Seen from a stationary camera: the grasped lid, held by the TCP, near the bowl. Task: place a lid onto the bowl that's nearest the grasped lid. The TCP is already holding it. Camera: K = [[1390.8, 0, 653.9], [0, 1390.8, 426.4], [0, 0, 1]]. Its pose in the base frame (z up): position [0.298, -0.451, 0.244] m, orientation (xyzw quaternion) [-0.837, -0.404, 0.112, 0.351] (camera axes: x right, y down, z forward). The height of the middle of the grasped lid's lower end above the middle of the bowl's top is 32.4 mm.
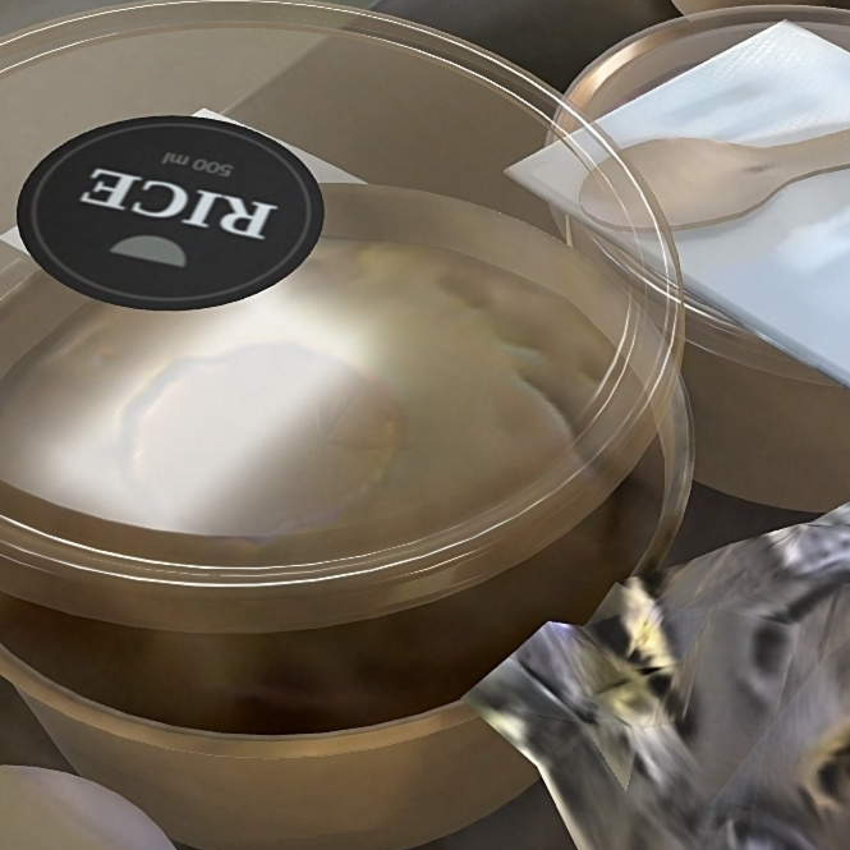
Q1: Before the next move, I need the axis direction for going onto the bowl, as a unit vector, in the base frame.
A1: [0.00, 0.00, -1.00]
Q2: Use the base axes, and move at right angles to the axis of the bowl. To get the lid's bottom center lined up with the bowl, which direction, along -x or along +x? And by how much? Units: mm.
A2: +x, 7.5 mm
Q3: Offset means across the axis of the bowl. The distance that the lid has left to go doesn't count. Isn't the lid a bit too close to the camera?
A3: No
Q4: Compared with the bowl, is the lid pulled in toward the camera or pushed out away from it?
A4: Pushed out
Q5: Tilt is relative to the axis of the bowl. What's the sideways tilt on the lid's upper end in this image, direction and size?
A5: Right, 4°
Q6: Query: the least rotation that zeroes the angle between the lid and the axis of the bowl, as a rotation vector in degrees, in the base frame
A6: [2, -5, 0]
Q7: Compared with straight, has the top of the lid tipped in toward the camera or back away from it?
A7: It has tipped 3 degrees in toward the camera.
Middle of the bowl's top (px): (317, 412)
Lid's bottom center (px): (266, 266)
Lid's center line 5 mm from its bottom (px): (265, 245)
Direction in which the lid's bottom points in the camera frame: [-0.18, 0.64, 0.75]
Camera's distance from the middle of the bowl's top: 27.2 cm
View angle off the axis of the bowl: 44°
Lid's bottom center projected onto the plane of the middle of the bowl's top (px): (284, 394)
